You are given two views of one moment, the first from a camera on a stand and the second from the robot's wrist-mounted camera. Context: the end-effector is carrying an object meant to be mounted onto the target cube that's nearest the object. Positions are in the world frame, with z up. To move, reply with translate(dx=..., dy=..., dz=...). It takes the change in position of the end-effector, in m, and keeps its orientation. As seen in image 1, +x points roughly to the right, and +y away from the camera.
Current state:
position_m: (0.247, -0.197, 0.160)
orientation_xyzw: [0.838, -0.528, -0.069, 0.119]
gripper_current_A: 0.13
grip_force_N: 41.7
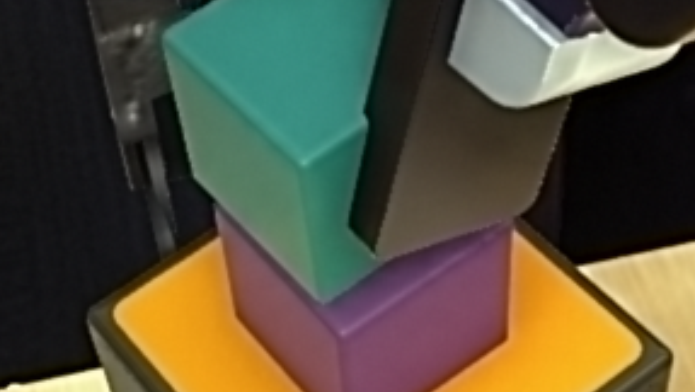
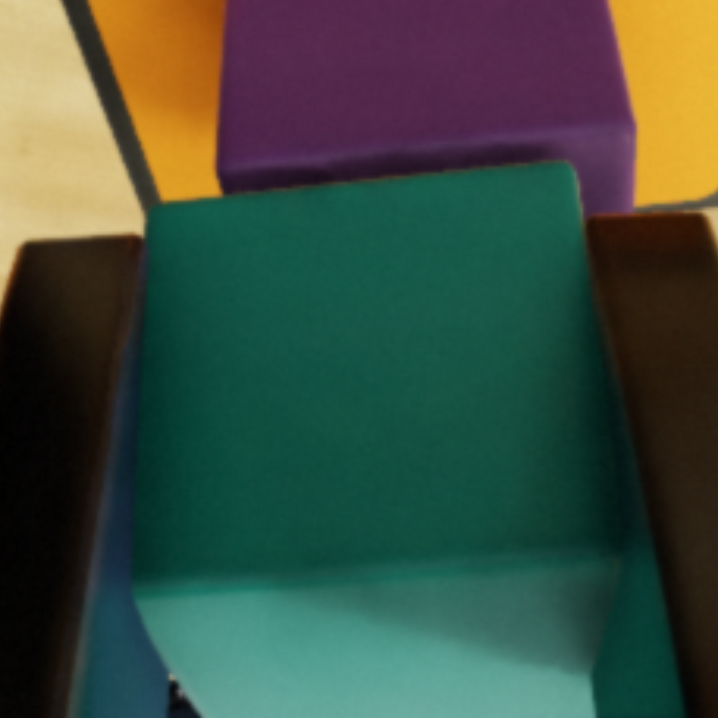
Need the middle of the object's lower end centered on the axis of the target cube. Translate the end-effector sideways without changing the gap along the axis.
translate(dx=0.002, dy=-0.003, dz=0.000)
